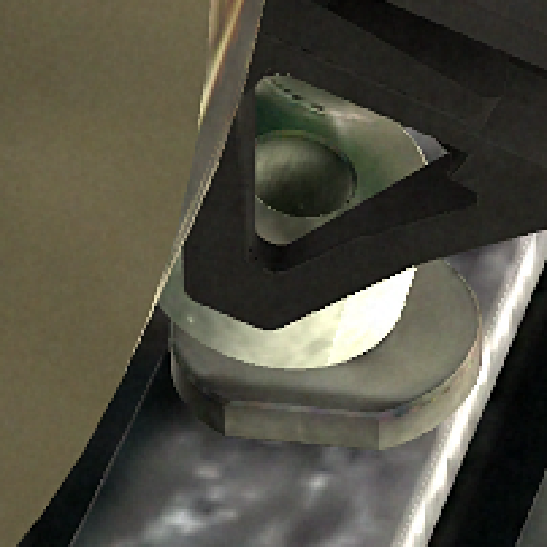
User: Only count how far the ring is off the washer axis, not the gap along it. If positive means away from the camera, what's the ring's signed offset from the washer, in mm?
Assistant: +3.0 mm
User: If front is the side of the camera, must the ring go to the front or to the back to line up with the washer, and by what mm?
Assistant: To the front, 3.0 mm.
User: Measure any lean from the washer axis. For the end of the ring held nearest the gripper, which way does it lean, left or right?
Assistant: right
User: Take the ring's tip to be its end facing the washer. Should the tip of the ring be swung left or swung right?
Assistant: It should be swung right.
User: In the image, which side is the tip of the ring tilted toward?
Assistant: Left
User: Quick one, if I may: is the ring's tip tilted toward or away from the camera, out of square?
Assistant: Away
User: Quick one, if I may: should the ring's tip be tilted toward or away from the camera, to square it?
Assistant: Toward
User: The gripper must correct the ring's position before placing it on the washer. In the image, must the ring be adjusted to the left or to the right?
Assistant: To the right
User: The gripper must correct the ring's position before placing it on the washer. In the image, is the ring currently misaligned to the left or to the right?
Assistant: To the left
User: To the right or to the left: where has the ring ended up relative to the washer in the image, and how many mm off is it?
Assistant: To the left, 7.5 mm
